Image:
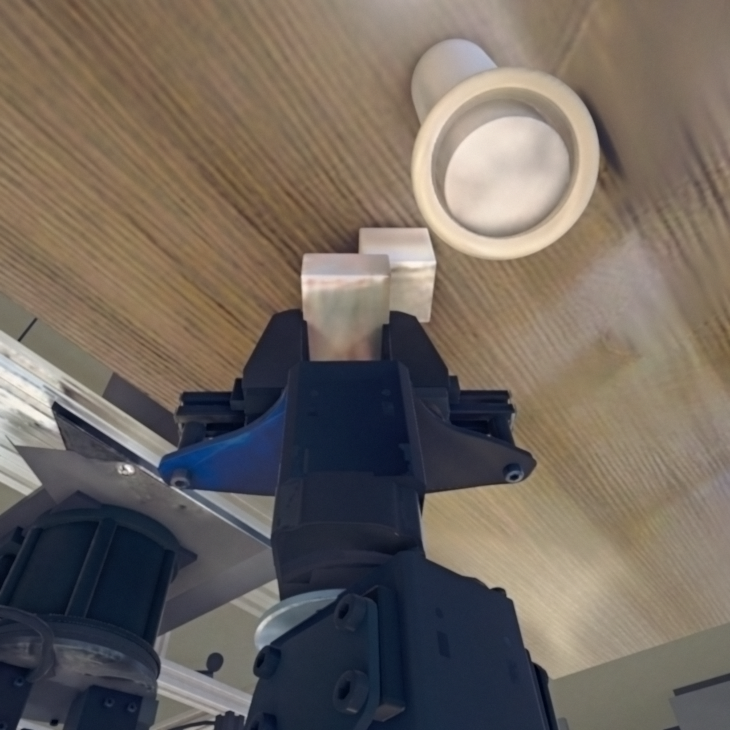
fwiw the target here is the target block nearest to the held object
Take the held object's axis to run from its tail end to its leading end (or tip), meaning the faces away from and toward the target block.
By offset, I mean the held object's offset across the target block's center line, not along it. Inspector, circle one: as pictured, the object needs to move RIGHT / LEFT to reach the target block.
Right
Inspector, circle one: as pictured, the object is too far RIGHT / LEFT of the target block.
Left
